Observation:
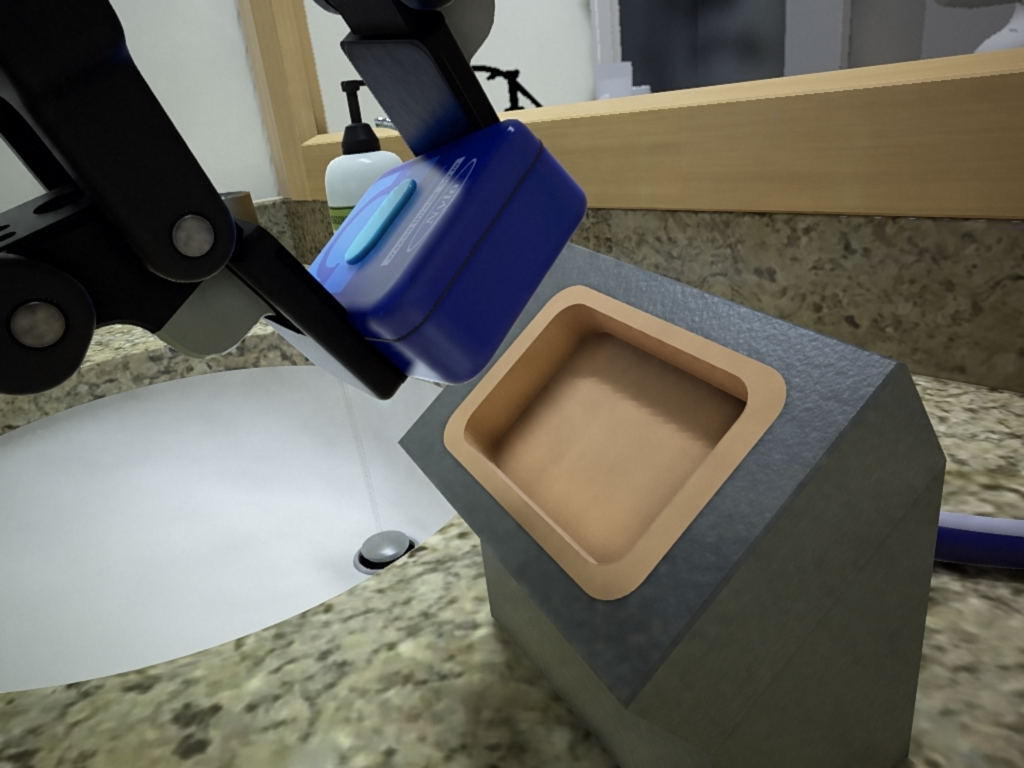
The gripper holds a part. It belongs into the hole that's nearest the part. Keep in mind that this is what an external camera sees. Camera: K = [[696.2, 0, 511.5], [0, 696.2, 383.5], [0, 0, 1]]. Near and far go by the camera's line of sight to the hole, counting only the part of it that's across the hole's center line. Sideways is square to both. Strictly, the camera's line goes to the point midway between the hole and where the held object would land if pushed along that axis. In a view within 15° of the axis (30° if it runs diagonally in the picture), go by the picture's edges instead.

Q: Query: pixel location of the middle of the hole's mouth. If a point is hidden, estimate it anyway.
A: (585, 413)
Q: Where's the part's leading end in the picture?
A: (456, 292)
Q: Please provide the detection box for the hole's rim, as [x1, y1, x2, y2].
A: [455, 297, 763, 579]
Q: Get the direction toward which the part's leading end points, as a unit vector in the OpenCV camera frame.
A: [0.67, 0.56, 0.49]
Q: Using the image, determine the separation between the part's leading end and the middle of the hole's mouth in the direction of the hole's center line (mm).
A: 38.5 mm
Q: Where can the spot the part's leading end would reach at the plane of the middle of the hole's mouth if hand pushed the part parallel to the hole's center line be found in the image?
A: (567, 401)
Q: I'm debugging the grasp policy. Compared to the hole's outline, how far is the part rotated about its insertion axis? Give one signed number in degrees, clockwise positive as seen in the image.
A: -13°
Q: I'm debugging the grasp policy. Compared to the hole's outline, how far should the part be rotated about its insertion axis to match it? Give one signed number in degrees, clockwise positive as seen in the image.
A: 13°
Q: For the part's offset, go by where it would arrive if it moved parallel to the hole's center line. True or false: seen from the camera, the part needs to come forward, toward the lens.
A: True
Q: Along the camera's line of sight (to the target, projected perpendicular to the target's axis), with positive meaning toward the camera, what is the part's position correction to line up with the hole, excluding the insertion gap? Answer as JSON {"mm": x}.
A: {"mm": 6.7}
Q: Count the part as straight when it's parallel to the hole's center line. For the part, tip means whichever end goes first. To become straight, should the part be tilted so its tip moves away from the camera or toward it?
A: It should be tilted so its tip moves away from the camera.
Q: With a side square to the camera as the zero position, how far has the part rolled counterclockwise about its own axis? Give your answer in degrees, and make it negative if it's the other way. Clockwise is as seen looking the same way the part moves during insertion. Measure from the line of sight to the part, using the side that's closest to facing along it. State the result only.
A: 19
